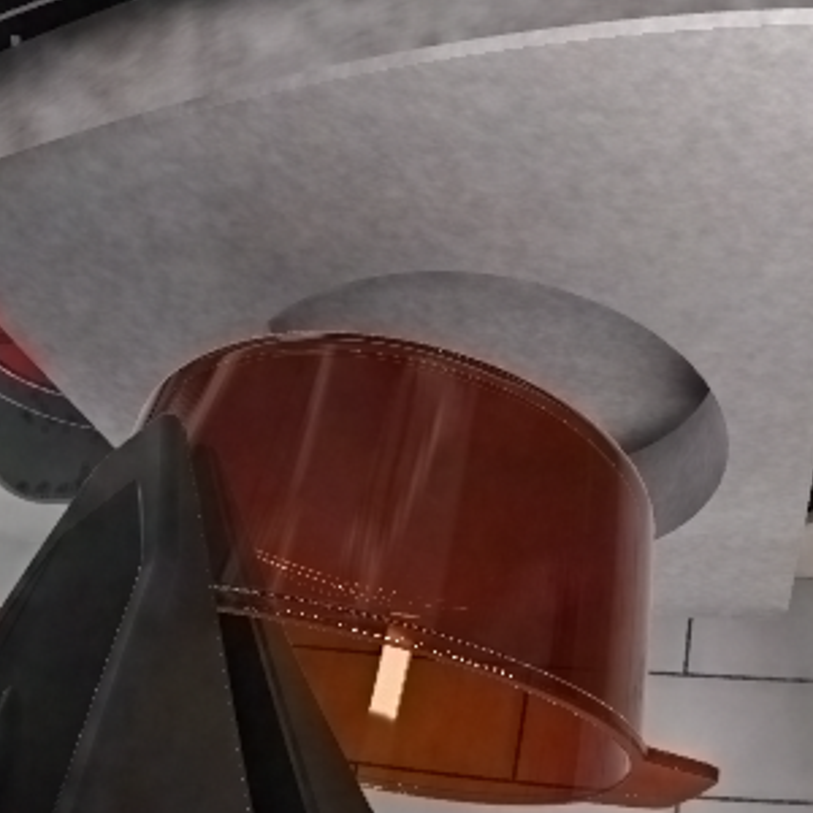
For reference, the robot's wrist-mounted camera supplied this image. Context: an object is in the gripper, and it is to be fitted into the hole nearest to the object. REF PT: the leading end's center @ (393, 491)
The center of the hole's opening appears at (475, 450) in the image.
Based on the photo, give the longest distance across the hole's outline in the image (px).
501 px
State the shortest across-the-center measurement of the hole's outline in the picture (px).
284 px
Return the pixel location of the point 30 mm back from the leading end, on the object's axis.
(349, 672)
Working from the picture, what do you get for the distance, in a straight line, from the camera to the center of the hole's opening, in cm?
15.0 cm
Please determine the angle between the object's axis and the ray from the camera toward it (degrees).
61°
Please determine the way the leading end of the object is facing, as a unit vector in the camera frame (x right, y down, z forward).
[0.24, -0.87, 0.44]
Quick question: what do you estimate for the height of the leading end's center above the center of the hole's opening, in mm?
15 mm
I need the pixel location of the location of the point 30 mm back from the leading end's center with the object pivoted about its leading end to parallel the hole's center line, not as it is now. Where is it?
(354, 673)
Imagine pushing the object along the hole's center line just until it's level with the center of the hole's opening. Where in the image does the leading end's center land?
(409, 415)
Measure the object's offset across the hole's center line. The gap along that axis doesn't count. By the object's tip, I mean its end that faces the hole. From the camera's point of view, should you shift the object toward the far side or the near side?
The far side
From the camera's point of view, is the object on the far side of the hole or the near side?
The near side
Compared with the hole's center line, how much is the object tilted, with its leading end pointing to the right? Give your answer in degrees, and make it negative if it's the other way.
1
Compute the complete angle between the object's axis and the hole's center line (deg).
2°
